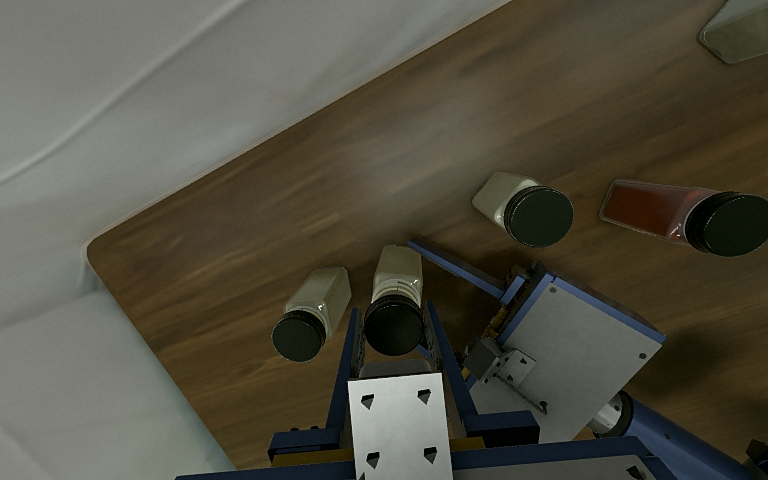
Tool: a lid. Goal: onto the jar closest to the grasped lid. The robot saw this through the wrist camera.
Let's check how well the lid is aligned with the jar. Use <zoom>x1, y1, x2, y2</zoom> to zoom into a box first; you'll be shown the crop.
<zoom>340, 270, 440, 370</zoom>
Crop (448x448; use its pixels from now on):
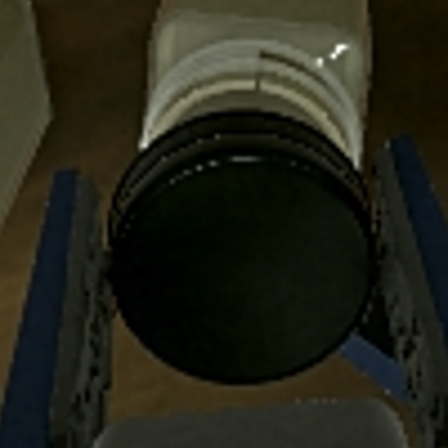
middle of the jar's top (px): [247, 175]
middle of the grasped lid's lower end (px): [240, 227]
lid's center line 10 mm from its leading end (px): [244, 263]
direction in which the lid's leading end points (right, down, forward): [-0.02, -0.27, 0.96]
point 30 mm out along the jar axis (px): [235, 278]
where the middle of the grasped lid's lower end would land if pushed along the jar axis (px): [247, 171]
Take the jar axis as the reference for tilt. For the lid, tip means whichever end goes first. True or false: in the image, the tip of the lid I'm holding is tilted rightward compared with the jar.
False
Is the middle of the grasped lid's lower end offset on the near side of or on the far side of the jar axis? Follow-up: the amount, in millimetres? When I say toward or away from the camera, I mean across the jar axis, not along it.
near side, 0.7 mm
